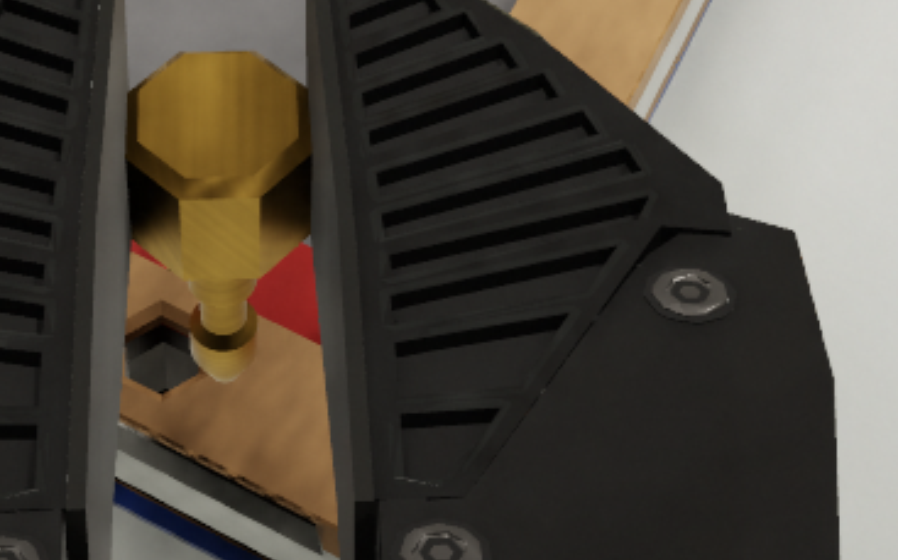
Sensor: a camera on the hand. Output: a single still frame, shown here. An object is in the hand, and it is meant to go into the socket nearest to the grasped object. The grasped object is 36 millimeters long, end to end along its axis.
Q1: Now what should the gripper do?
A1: Swing the object's top 9.3° to the near side, pivoting on its bottom. Move the object 6 mm left and 6 mm to the far side. Then slide it straight in.
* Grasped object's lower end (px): x=225, y=371
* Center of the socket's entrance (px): x=161, y=350
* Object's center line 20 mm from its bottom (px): x=221, y=238
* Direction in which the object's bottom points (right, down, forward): [-0.01, 0.71, 0.70]
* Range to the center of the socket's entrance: 23.4 cm
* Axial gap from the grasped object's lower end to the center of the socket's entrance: 8 mm
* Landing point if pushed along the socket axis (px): x=226, y=408
